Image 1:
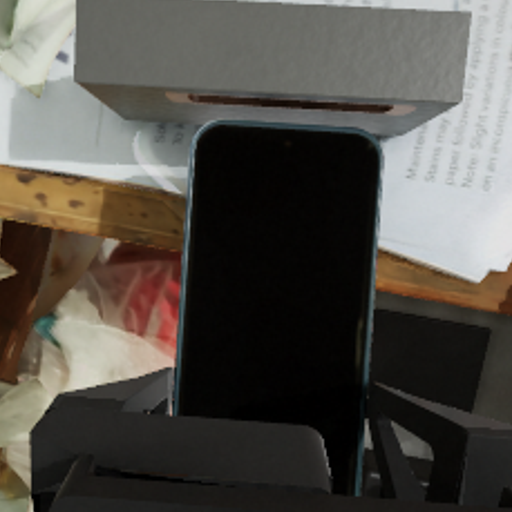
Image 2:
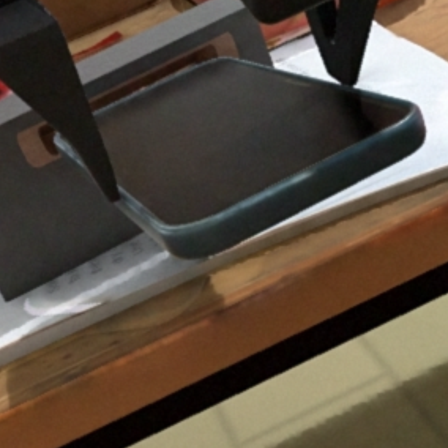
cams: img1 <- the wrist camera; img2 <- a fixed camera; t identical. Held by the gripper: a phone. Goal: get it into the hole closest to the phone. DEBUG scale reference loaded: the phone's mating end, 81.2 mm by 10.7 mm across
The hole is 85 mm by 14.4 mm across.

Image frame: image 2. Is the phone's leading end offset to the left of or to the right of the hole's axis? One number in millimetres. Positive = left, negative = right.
-0.1
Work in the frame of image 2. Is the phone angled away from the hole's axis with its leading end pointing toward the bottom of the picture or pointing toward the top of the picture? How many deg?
Down, 5°
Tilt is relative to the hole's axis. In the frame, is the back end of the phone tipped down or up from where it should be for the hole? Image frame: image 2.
up
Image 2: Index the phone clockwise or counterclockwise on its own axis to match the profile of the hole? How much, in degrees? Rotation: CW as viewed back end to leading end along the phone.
Counterclockwise, 1°
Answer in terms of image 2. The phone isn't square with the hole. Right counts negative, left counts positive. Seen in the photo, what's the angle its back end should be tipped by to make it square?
-2°
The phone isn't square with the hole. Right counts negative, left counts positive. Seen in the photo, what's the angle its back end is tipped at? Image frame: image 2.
2°
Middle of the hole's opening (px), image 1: [288, 104]
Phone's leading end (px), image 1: [287, 124]
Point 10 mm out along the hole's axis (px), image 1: [287, 128]
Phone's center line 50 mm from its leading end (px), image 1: [279, 242]
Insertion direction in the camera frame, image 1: [0.06, -0.99, -0.10]
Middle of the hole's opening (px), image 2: [132, 99]
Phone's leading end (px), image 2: [139, 103]
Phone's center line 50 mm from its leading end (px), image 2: [175, 120]
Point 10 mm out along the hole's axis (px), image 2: [139, 104]
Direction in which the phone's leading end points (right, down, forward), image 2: [-0.33, -0.20, 0.92]
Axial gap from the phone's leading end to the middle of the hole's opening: 8.6 mm
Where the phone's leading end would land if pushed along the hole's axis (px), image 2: [132, 99]
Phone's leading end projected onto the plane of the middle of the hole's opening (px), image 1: [289, 104]
